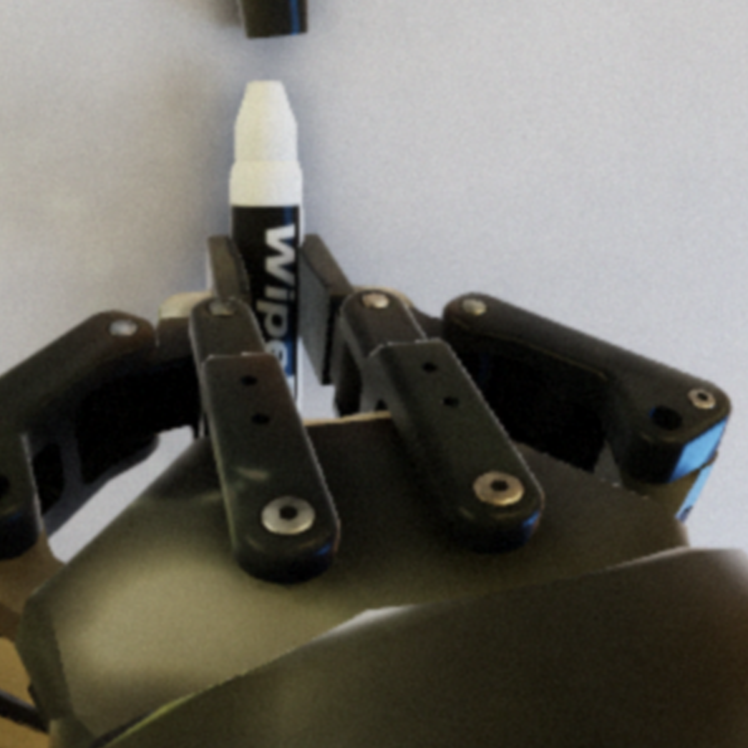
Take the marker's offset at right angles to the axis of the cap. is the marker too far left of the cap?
yes

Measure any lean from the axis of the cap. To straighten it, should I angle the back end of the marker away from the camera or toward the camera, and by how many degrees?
Away from the camera, 10.3 degrees

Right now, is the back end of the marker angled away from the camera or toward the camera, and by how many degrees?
Toward the camera, 10.3 degrees

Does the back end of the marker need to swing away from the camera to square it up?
Yes

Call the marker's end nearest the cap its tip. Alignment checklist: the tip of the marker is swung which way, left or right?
right
